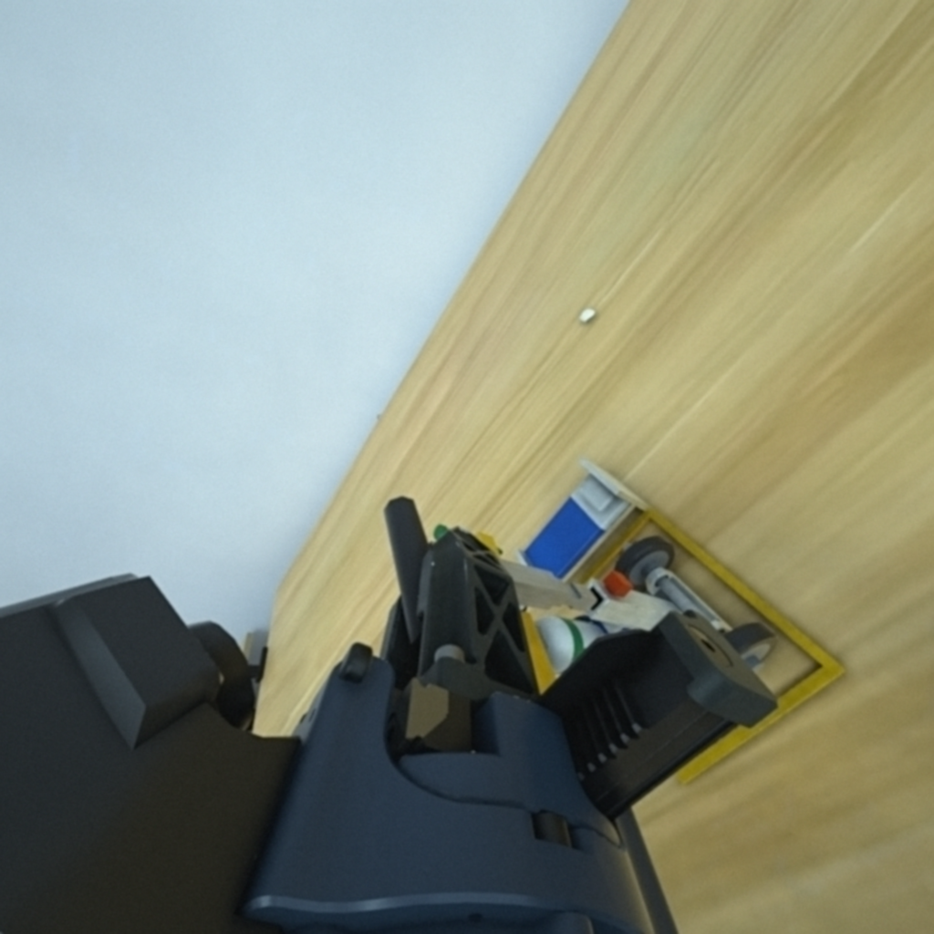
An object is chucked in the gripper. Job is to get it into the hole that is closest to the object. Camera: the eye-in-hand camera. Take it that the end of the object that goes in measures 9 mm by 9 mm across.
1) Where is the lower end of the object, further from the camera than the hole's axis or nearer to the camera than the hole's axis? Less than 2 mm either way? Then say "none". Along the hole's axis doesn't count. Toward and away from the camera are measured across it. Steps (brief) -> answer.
Leading end at [589, 599], hole at [591, 598]
Gap along the axis ≈ 13.1 mm
Pushed straight in, it lands at [604, 603]
Its miss has a component of 13.9 px nearer to the camera
Scale that way ≈ 1.73 px/mm
Offset = 13.9 / 1.73 = 8.0 mm
Answer: nearer
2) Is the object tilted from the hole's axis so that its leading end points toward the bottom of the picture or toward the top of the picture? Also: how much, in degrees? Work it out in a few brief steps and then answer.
Leading end at [589, 599]
50 mm back along its center line: [519, 584]
If it were straight, that would be at [520, 582]
The difference has a component of 2.1 px toward the bottom of the picture
At about 2.45 px/mm, that's 2.1 / 2.45 = 0.9 mm
Its rear end leans asin(0.9 / 50) = 1° that way, so its leading end points toward the top of the picture
Answer: up, 1°
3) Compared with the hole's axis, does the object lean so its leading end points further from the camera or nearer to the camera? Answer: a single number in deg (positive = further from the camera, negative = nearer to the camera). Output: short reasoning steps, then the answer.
Leading end at [589, 599]
50 mm back along its center line: [519, 584]
If it were straight, that would be at [520, 582]
The difference has a component of 0.4 px further from the camera
At about 1.72 px/mm, that's 0.4 / 1.72 = 0.2 mm
Its rear end leans asin(0.2 / 50) = 0° that way
Answer: 0
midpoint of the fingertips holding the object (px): [450, 546]
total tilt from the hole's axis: 1°
